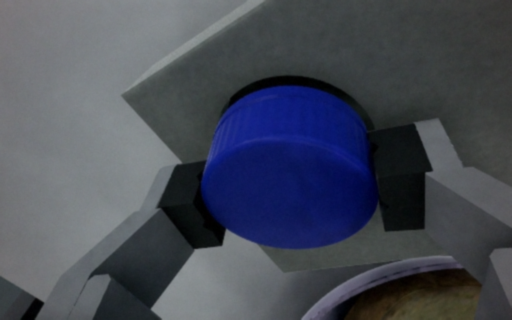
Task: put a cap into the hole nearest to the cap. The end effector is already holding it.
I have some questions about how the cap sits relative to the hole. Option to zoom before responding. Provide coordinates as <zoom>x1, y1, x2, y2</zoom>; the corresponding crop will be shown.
<zoom>180, 0, 470, 290</zoom>
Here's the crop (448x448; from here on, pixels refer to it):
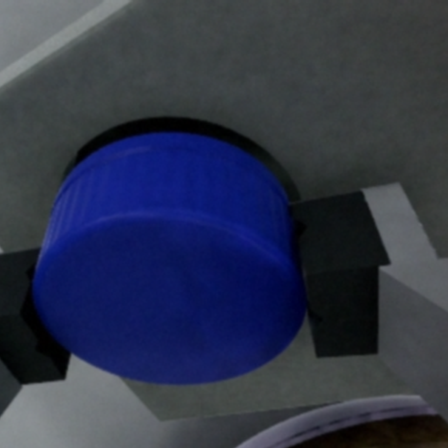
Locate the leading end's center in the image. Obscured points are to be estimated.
(169, 234)
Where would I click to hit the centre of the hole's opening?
(174, 230)
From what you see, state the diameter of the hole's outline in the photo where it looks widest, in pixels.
252 px
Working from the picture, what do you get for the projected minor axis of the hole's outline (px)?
193 px
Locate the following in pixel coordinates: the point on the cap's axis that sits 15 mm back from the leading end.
(164, 301)
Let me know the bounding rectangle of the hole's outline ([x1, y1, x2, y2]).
[56, 116, 305, 313]
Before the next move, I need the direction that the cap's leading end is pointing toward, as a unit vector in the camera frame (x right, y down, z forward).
[0.13, -0.69, 0.72]
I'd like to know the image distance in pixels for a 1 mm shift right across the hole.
5.5
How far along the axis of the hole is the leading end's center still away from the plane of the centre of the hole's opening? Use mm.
4.8 mm
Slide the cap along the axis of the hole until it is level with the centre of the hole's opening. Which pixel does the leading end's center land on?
(173, 217)
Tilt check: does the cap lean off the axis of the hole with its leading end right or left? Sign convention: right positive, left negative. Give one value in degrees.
-7
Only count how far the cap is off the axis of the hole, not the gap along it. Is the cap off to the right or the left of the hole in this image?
The left
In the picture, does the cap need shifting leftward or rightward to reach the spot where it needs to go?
It needs shifting rightward.
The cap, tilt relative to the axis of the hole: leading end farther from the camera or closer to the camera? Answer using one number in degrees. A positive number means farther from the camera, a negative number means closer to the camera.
-1
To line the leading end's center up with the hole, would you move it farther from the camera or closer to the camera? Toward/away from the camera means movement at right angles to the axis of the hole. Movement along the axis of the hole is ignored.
Farther
